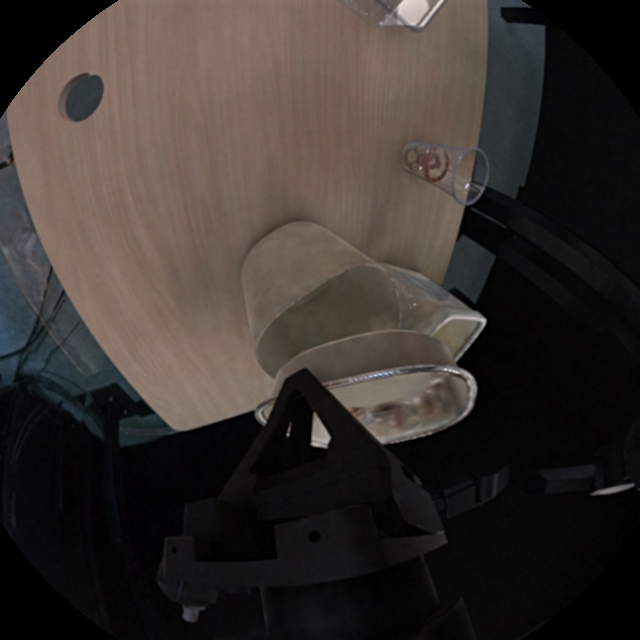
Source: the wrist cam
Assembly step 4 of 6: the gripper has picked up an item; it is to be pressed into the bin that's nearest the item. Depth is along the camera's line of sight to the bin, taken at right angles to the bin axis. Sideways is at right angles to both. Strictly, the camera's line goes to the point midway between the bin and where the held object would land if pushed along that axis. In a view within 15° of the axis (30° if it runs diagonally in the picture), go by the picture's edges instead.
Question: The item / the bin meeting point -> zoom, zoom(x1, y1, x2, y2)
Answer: zoom(160, 170, 480, 490)
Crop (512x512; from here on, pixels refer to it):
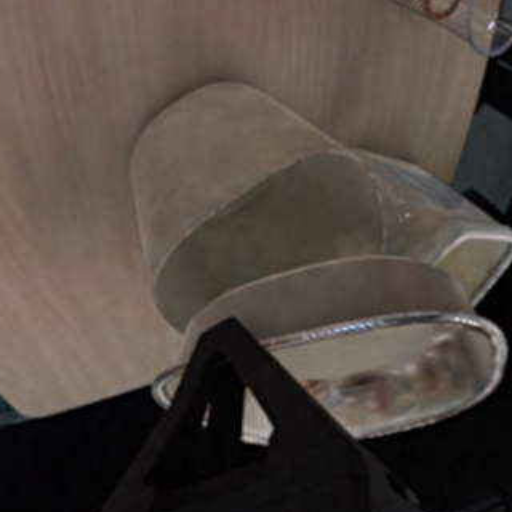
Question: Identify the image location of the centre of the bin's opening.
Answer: x=285, y=271
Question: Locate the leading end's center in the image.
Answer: x=334, y=337
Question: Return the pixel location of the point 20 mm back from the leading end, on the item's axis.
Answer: x=338, y=375
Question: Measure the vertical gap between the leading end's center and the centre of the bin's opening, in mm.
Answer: 58
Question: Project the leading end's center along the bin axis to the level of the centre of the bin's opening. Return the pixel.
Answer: x=280, y=259
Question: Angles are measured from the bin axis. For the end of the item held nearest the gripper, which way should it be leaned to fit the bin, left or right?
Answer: right
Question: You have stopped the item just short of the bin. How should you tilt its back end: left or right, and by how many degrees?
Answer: Right, 24.6°
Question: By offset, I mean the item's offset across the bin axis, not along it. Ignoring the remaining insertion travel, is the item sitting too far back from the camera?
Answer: No.
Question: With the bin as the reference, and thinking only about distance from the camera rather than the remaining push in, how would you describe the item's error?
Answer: Closer to the camera than the target
